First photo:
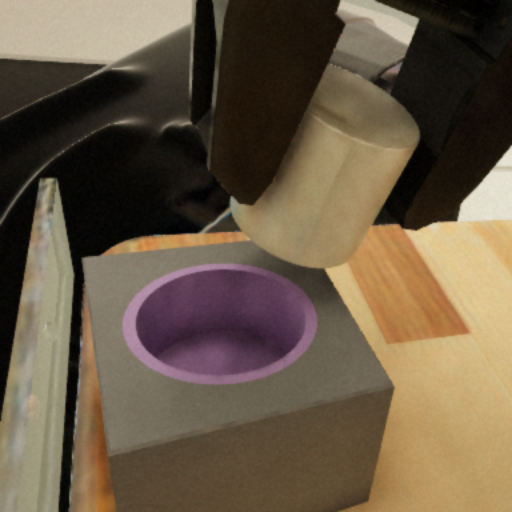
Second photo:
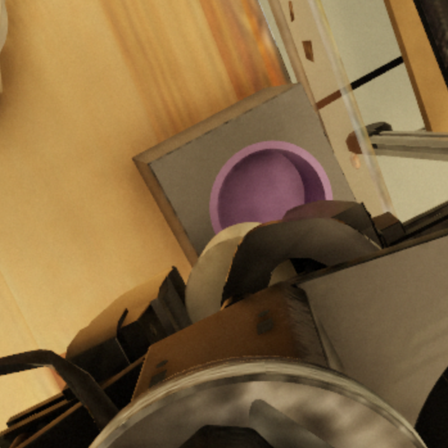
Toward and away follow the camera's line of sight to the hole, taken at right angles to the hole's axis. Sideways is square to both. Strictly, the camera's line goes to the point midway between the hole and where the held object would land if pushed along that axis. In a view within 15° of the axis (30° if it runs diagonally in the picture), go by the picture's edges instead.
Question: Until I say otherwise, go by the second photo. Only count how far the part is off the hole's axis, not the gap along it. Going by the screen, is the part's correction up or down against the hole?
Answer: The correction is up on the screen.
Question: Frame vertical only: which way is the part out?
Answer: Toward the bottom
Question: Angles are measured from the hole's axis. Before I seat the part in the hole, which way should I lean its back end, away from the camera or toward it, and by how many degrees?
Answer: Away from the camera, by 16 degrees.
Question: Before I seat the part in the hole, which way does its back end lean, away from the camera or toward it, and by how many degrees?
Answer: Toward the camera, by 16 degrees.
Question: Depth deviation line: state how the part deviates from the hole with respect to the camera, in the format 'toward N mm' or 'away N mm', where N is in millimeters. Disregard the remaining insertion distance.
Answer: toward 1.1 mm
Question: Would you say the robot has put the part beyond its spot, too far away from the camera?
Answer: No
